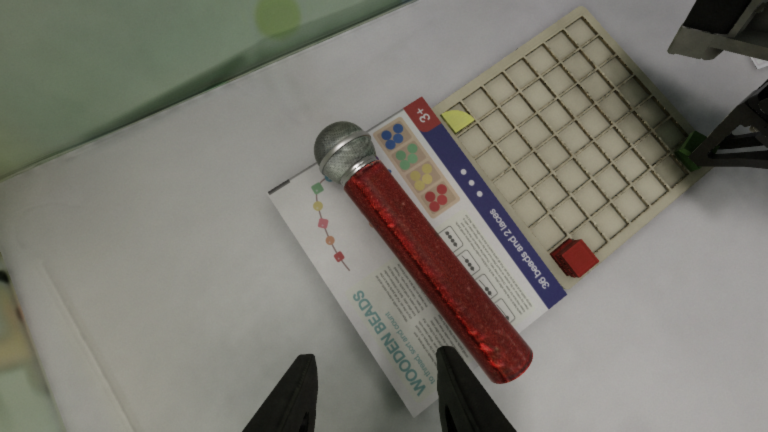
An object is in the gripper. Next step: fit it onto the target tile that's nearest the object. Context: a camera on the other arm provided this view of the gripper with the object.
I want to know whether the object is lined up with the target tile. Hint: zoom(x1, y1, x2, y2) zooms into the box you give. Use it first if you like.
zoom(640, 120, 740, 220)
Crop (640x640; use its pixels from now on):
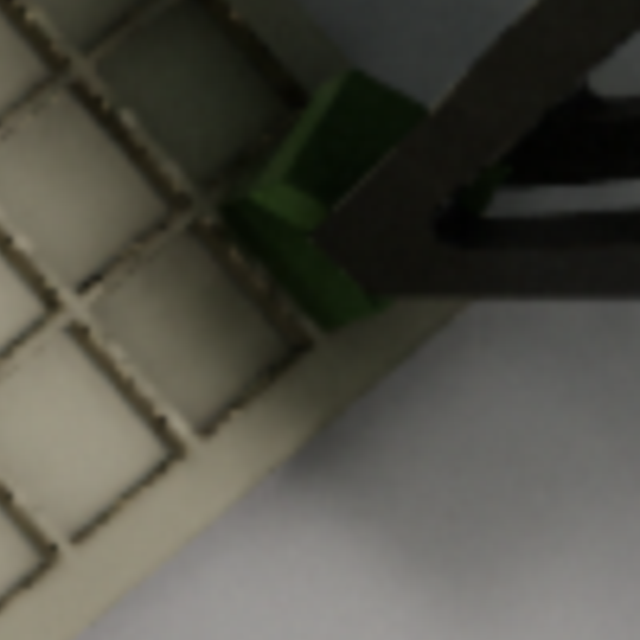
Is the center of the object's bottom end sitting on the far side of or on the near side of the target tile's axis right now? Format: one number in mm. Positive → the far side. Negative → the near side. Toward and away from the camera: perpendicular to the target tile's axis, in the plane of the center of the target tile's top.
-7.4
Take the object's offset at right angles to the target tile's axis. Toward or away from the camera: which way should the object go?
Away from the camera
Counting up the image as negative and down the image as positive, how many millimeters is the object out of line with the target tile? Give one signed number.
-3.5 mm
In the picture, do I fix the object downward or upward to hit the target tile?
Fix it downward in the picture.
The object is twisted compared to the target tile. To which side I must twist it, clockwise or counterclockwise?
Clockwise
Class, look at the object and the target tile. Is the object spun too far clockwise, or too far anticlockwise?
anticlockwise
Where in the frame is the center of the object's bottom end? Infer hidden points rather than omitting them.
(364,186)
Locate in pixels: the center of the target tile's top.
(377,206)
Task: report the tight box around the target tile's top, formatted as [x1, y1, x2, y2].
[266, 98, 489, 316]
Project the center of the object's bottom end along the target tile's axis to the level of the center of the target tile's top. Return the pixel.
(326,199)
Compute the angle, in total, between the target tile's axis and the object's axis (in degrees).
9°
